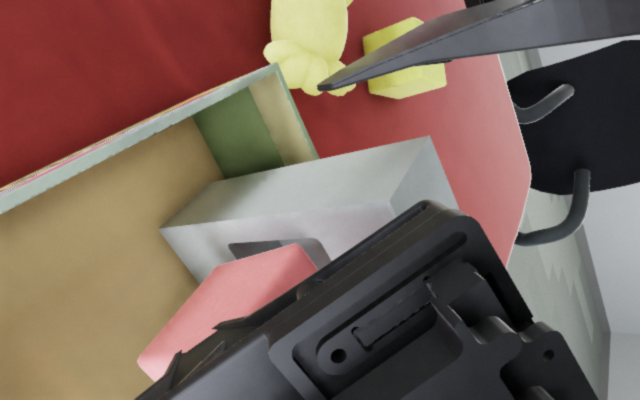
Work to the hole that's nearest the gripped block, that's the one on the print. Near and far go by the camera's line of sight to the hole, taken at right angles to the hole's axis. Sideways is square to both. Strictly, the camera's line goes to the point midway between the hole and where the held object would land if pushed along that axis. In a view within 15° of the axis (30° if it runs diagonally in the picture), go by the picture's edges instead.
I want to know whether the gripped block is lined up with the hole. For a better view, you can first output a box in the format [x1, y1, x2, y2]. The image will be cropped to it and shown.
[170, 130, 440, 400]
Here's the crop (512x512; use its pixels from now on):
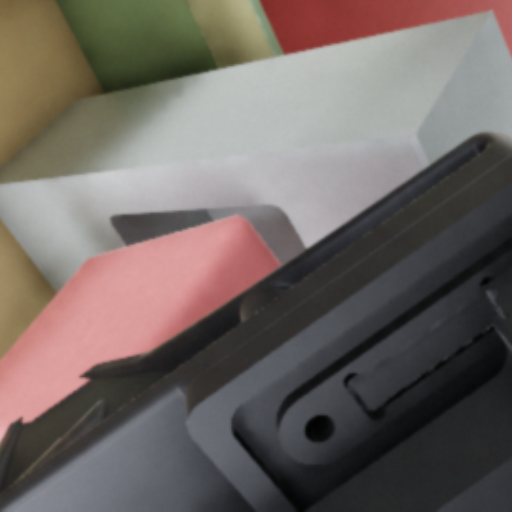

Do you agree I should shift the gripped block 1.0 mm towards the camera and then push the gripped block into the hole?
No. That move goes the wrong way. Tilt the gripped block's tail end 2.1° left and 3.4° away from the camera, pivoting on its leading end. Twist it 8.2° clockwise, as seen from its tail end. Shift the gripped block 1.0 mm away from the camera. Then push it straight in.

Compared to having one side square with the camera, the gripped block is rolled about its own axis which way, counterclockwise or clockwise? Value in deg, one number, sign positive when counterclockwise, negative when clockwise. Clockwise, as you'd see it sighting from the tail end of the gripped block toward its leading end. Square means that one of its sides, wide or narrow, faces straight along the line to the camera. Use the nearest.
-30.9
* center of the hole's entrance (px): (244, 302)
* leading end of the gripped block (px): (231, 321)
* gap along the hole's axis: 7.4 mm
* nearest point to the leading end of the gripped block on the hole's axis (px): (229, 323)
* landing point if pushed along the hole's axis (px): (245, 301)
